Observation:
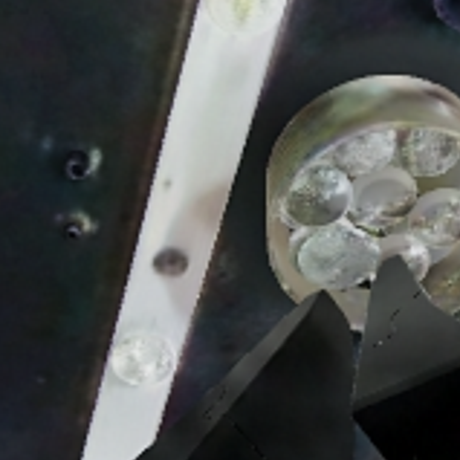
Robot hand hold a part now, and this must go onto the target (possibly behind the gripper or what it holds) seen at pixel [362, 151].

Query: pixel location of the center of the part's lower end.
[338, 254]

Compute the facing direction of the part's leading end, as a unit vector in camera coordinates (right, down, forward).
[-0.13, -0.72, 0.68]

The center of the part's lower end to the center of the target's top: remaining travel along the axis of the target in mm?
28.0 mm

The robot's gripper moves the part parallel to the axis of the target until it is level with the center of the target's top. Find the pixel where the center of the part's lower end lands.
[322, 176]

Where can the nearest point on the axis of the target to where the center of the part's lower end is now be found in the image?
[382, 227]

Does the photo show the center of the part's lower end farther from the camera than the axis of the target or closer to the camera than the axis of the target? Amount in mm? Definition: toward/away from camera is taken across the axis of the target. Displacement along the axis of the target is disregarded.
3.8 mm farther

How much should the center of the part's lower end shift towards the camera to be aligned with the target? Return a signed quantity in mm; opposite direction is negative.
3.8

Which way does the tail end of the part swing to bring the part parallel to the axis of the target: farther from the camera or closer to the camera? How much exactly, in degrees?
11 degrees closer
